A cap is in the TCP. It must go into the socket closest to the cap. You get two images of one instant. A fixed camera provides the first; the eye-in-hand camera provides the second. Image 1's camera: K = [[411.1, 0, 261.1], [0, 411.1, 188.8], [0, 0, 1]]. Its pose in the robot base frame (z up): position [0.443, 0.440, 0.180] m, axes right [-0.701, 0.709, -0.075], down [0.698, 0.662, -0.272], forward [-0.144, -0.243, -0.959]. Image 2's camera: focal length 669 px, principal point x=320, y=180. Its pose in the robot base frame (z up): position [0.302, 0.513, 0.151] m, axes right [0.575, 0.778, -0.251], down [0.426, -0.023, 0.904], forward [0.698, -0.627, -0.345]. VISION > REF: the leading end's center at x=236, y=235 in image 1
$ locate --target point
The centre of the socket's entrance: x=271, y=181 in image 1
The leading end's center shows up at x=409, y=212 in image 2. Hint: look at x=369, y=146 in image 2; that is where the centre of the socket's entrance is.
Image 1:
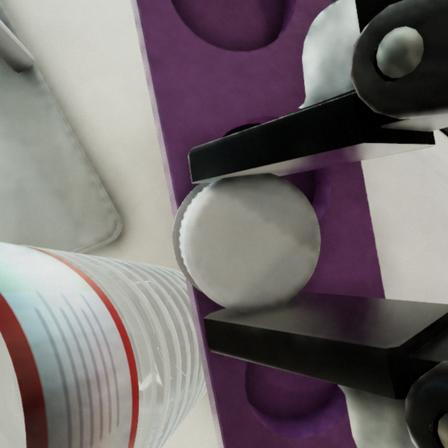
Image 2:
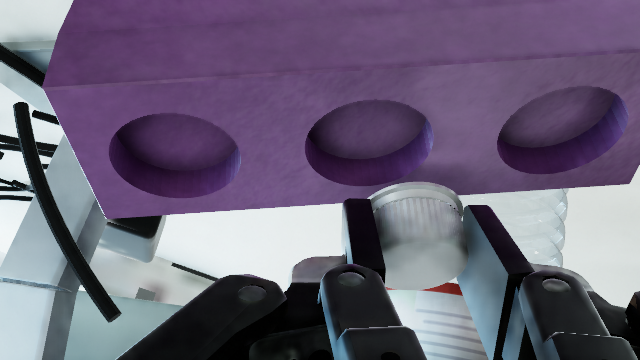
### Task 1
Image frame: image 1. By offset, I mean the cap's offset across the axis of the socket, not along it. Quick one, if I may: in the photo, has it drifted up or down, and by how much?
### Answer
Down, 12.2 mm
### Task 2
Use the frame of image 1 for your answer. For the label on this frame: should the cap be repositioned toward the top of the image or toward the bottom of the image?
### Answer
Top
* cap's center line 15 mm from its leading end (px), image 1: x=254, y=241
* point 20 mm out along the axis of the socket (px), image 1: x=301, y=178
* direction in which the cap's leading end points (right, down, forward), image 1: [-0.27, 0.04, 0.96]
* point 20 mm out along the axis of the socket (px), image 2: x=377, y=208
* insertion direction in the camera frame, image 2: [-0.06, -0.78, 0.63]
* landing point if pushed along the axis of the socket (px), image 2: x=403, y=177
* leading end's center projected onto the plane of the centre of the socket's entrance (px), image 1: x=225, y=231
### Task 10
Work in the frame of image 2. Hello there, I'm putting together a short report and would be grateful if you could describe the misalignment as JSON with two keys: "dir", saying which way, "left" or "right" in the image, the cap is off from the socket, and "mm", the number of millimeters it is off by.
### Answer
{"dir": "right", "mm": 7.7}
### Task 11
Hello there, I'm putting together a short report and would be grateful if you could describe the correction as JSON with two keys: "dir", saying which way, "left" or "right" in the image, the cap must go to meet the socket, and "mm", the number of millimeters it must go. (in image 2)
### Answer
{"dir": "left", "mm": 7.7}
